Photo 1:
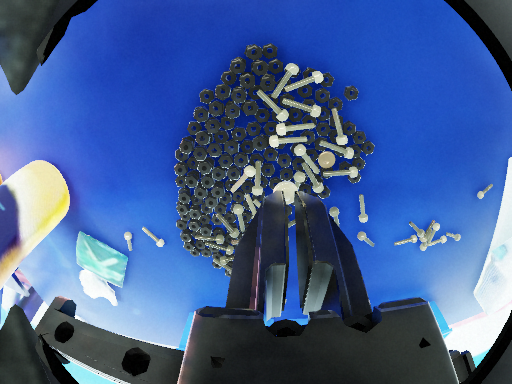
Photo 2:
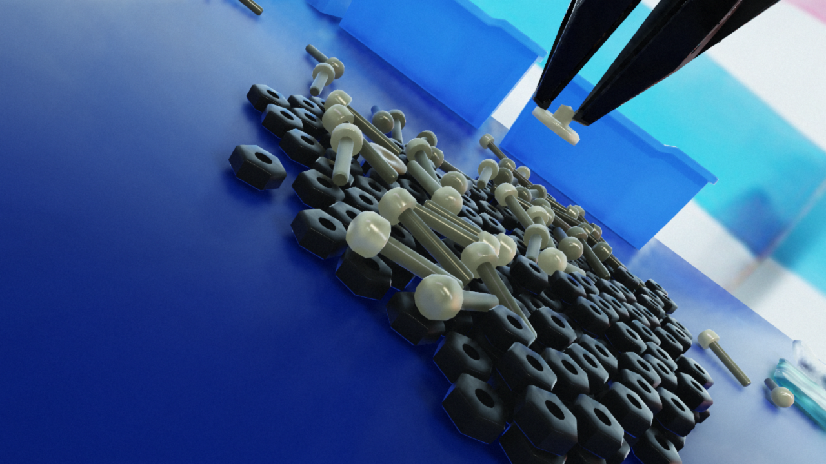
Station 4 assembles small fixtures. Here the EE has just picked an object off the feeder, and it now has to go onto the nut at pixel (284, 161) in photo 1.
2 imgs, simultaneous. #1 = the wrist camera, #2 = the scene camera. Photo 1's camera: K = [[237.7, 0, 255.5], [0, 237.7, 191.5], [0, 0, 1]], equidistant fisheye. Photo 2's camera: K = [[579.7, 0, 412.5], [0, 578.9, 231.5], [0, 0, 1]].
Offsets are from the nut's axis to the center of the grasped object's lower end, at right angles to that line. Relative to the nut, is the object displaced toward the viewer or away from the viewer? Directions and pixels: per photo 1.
Away from the viewer
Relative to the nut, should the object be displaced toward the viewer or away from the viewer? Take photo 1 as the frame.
Toward the viewer
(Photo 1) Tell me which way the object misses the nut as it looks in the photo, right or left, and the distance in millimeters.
Left, 2.2 millimeters
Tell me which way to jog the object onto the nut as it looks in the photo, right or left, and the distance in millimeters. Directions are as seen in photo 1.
Right, 2.2 millimeters
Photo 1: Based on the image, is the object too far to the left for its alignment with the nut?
Yes
